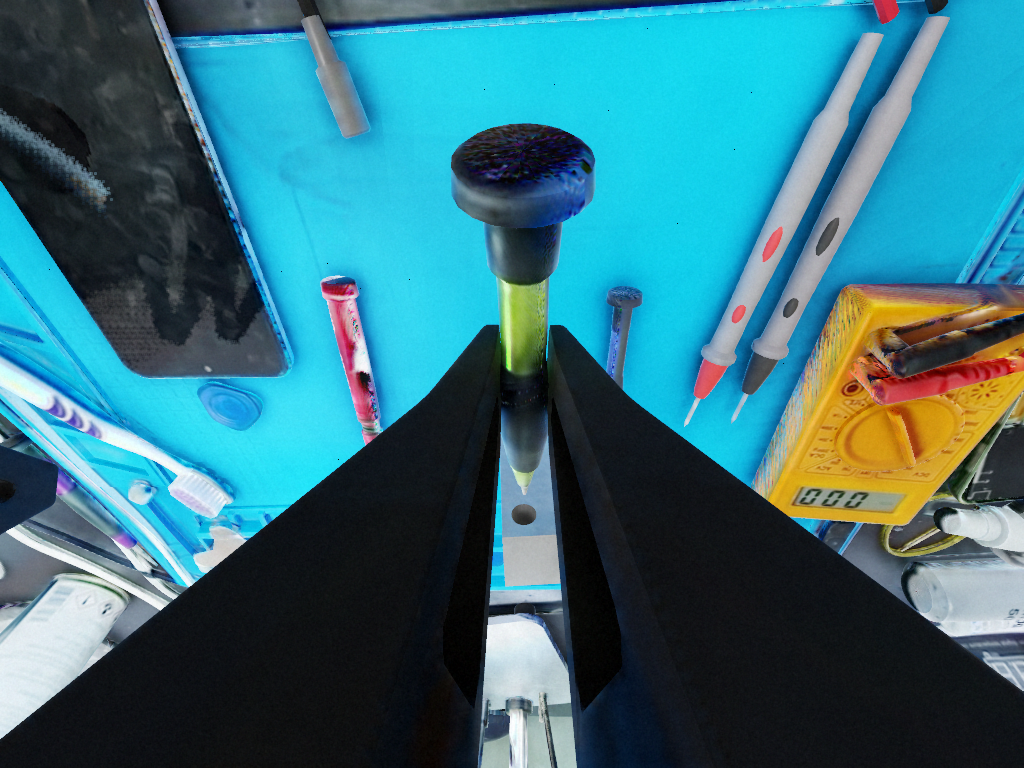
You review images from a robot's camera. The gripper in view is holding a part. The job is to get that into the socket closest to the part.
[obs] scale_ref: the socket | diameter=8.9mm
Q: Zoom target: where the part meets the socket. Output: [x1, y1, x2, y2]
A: [450, 390, 610, 550]
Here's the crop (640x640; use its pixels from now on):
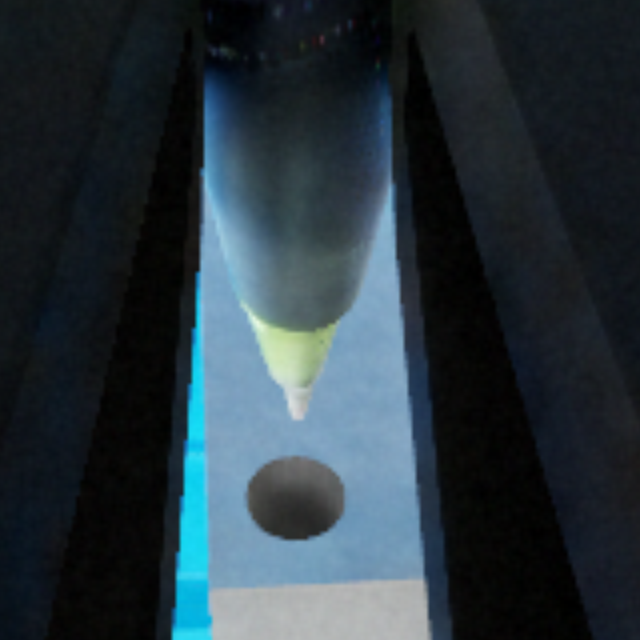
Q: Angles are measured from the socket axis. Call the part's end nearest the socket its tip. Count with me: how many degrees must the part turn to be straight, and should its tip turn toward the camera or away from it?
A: 19.6 degrees, toward the camera.
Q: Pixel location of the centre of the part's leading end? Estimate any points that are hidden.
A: [298, 413]
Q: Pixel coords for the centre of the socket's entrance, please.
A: [295, 497]
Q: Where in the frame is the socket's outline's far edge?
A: [295, 455]
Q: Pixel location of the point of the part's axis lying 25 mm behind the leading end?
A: [296, 285]
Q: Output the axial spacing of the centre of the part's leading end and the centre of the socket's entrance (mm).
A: 11.5
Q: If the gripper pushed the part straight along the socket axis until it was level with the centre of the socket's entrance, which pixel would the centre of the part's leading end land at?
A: [299, 501]
